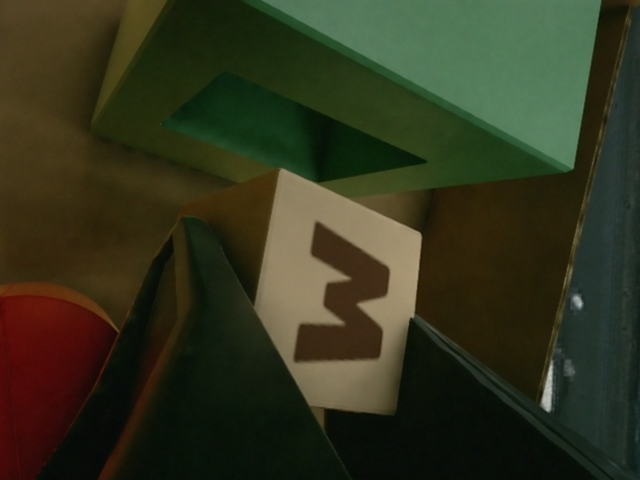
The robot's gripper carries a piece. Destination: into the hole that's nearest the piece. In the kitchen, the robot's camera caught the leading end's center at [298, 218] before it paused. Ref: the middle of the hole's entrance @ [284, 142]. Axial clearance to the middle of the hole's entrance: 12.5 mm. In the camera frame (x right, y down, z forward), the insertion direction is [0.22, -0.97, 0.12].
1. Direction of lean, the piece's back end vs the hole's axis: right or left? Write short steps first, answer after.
Leading end at [298, 218]
20 mm back along its center line: [278, 334]
If it were straight, that would be at [271, 333]
The difference has a component of 6.4 px right
At about 6.08 px/mm, that's 6.4 / 6.08 = 1.1 mm
Its back end leans asin(1.1 / 20) = 3° that way, so its leading end points left
Answer: right
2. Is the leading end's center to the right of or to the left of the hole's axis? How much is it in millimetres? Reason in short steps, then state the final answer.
Leading end at [298, 218], hole at [284, 142]
Gap along the axis ≈ 12.5 mm
Pushed straight in, it lands at [314, 149]
Its miss has a component of 30.6 px right
Scale that way ≈ 5.73 px/mm
Offset = 30.6 / 5.73 = 5.3 mm
Answer: 5.3 mm right
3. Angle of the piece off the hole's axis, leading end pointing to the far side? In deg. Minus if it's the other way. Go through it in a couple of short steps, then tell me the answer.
Leading end at [298, 218]
20 mm back along its center line: [278, 334]
If it were straight, that would be at [271, 333]
The difference has a component of 1.7 px to the near side
At about 0.52 px/mm, that's 1.7 / 0.52 = 3.3 mm
Its back end leans asin(3.3 / 20) = 9° that way, so its leading end points to the far side
Answer: 9
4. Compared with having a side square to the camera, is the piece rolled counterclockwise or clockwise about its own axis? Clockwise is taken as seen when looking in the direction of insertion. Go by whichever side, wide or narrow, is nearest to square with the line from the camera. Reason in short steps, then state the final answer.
Across its leading end, its midline runs from [222, 187] to [359, 242]
Square to the camera, that would run from [210, 203] to [383, 232]
So it's rolled about 35° clockwise
Answer: clockwise
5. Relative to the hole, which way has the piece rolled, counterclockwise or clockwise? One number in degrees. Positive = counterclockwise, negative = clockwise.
-8
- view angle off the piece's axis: 72 degrees
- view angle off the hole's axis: 73 degrees
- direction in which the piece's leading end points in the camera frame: [0.15, -0.95, 0.27]
